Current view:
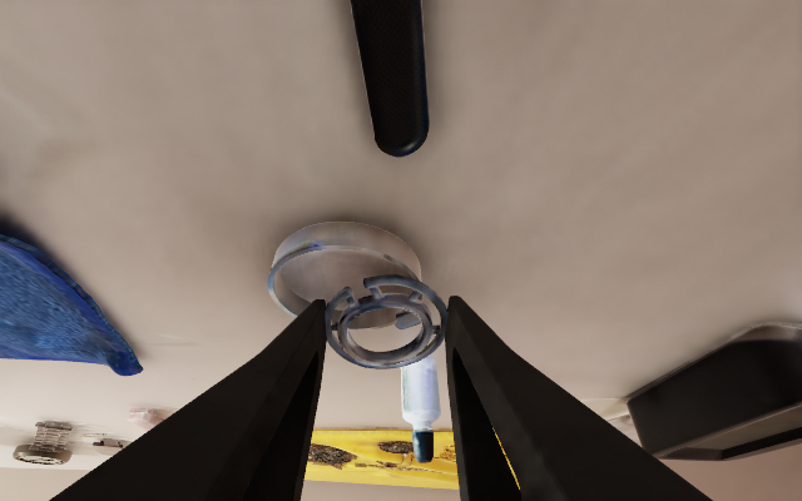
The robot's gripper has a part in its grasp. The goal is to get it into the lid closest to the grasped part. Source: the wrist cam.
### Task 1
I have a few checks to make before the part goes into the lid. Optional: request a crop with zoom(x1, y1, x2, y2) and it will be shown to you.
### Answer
zoom(190, 60, 550, 420)
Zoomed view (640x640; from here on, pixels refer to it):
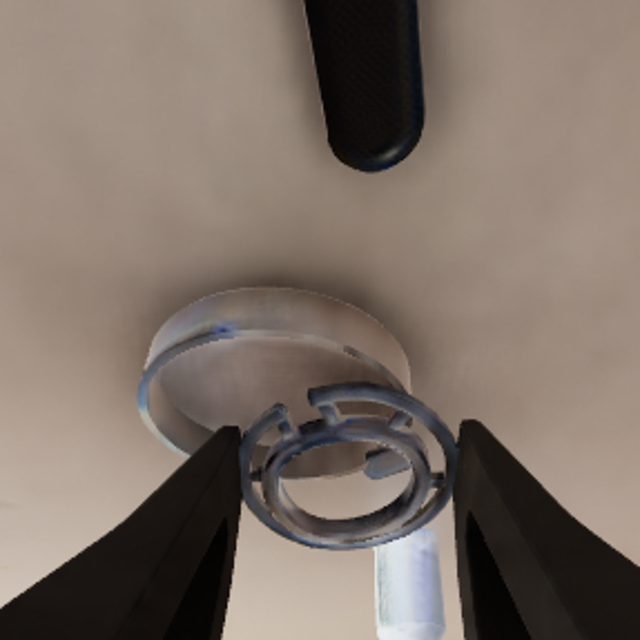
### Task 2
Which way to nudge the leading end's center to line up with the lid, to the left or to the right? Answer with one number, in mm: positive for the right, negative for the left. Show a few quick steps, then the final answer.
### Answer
Leading end at (344, 467), lid at (277, 417)
Gap along the axis ≈ 7.2 mm
Pushed straight in, it lands at (345, 432)
Its miss has a component of 68.8 px to the right
Scale that way ≈ 5.64 px/mm
Offset = 68.8 / 5.64 = 12.2 mm
Answer: -12.2
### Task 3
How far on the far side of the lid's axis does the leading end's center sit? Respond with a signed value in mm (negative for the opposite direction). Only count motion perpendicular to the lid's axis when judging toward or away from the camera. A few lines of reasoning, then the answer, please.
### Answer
Leading end at (344, 467), lid at (277, 417)
Gap along the axis ≈ 7.2 mm
Pushed straight in, it lands at (345, 432)
Its miss has a component of 10.3 px further from the camera
Scale that way ≈ 3.04 px/mm
Offset = 10.3 / 3.04 = 3.4 mm
Answer: +3.4
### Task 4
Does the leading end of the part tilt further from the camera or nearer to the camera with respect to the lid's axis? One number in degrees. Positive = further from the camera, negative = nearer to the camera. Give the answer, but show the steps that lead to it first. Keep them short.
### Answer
If it were straight, the part would be seen about 61° from end-on
It's seen about 46° from end-on
Its tail end leans 61 - 46 = 15° nearer to the camera, so its leading end points further from the camera
Answer: +15
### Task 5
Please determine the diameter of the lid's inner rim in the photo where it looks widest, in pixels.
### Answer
256 px
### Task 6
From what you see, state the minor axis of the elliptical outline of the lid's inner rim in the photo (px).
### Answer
140 px
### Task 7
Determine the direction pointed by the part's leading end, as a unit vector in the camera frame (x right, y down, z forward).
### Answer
[-0.01, -0.58, 0.82]
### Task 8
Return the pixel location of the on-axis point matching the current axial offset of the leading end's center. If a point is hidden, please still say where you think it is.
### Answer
(273, 453)
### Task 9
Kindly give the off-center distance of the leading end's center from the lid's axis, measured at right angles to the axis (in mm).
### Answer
12.7 mm
